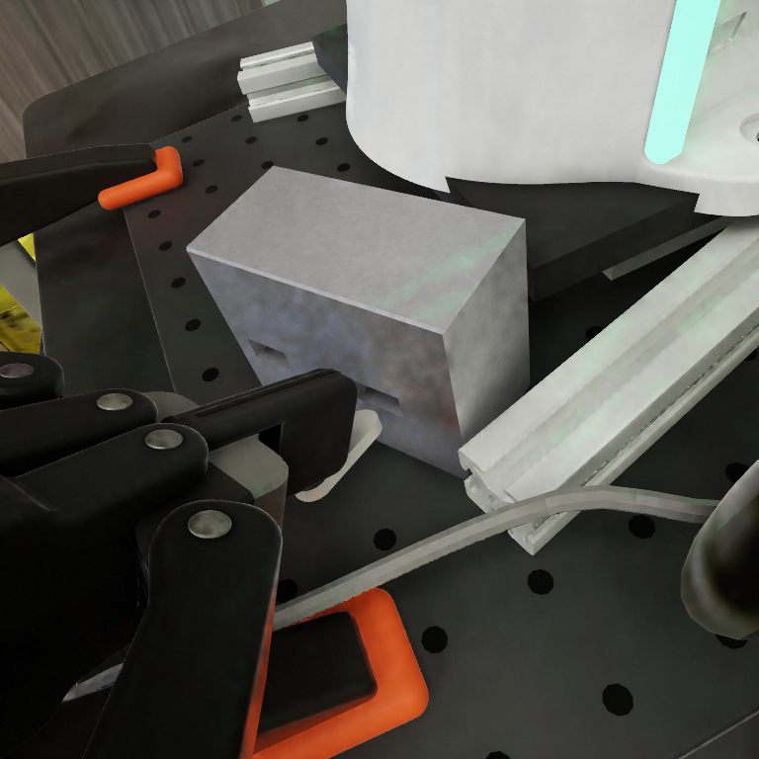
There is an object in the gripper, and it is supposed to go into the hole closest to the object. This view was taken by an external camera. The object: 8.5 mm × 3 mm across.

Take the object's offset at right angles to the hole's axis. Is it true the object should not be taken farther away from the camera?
No
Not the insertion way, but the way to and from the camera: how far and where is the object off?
1.6 mm too close to the camera
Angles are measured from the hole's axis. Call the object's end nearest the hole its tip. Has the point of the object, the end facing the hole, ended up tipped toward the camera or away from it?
Away from it
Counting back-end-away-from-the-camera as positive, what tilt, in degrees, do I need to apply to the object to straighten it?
8 degrees
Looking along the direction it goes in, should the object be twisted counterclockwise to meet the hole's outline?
No.
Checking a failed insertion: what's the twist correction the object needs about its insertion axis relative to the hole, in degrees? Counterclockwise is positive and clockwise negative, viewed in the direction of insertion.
-15°
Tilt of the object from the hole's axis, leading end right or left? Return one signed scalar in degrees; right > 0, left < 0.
+6
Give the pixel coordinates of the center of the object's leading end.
(372, 415)
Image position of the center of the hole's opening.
(377, 398)
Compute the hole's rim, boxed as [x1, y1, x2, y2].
[351, 379, 403, 417]
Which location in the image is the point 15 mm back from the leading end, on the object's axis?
(331, 460)
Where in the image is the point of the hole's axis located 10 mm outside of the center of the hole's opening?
(353, 431)
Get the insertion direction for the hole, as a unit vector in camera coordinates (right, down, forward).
[0.54, -0.72, 0.44]
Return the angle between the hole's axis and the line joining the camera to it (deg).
65
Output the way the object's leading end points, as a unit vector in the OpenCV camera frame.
[0.58, -0.60, 0.55]
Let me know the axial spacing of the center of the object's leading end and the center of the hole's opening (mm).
4.7
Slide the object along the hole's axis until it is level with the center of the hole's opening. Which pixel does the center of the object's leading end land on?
(383, 399)
